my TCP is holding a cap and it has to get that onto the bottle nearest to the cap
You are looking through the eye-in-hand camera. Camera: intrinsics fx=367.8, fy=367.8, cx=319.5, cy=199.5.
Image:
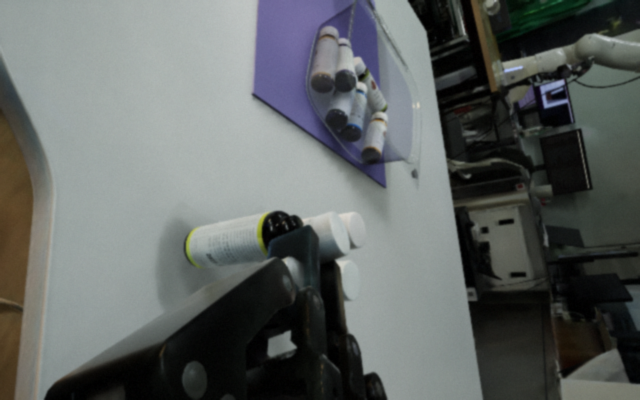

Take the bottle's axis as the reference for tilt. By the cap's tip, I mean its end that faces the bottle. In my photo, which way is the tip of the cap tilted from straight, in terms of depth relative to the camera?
Toward the camera

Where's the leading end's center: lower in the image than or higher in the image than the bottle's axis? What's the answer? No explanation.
Lower

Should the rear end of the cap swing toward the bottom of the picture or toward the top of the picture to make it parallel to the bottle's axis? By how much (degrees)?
9.6° down

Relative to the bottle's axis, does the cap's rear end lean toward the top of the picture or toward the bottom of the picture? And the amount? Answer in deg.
9.6° up
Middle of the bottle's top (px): [296, 231]
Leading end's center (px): [314, 242]
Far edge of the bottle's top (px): [305, 230]
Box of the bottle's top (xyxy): [285, 215, 306, 248]
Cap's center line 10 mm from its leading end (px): [333, 235]
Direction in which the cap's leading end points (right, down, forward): [-0.88, 0.34, 0.33]
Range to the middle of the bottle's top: 17.5 cm
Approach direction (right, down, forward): [-0.83, 0.18, 0.53]
